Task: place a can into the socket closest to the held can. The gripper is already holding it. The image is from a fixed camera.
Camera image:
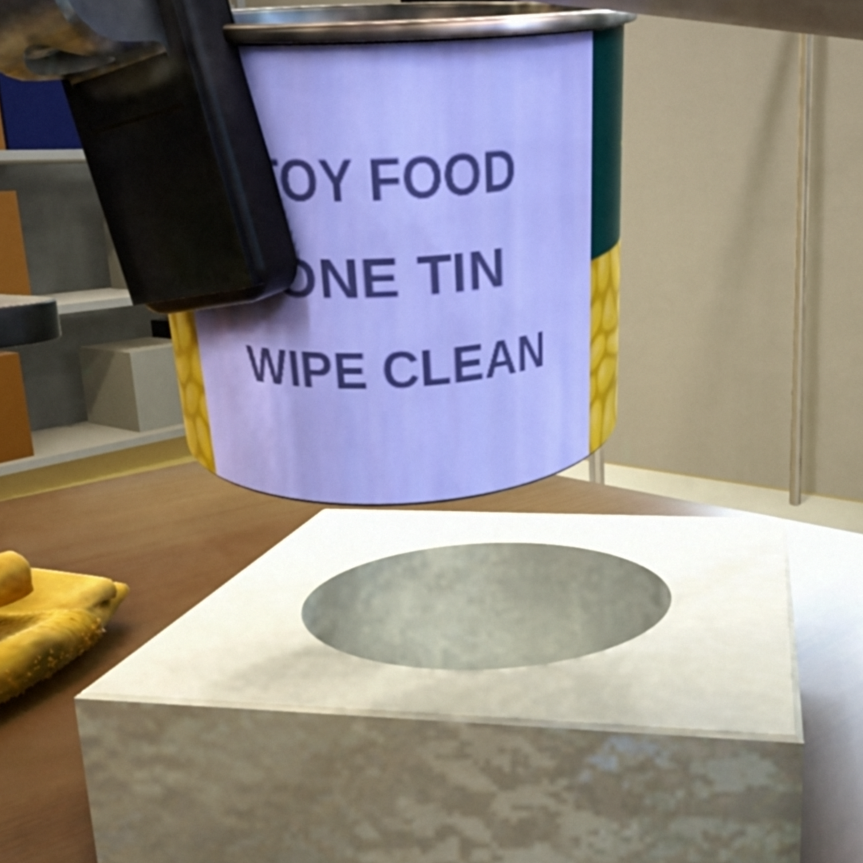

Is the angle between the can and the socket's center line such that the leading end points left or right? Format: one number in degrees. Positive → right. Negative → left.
0

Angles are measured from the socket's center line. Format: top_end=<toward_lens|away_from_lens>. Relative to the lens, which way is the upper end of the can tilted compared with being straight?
top_end=toward_lens

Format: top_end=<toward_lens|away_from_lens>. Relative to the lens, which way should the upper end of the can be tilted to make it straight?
top_end=away_from_lens

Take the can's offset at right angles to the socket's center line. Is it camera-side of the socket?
Yes.

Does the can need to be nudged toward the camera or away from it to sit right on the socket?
Away from it

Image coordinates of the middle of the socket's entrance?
[486, 596]

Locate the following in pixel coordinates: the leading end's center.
[404, 417]

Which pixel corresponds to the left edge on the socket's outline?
[302, 606]

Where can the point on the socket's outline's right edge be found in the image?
[668, 586]

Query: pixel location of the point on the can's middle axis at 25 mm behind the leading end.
[393, 251]

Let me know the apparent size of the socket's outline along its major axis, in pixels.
369

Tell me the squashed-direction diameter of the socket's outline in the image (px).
127

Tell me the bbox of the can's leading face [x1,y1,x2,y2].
[187, 352, 616, 508]

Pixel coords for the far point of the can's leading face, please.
[406, 353]

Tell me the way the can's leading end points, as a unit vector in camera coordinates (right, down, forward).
[0.02, 0.91, 0.42]

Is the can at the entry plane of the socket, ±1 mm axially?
No

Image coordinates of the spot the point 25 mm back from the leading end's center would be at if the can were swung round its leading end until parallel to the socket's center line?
[393, 246]

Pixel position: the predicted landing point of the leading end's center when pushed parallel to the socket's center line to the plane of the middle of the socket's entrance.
[418, 643]

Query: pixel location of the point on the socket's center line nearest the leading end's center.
[477, 392]
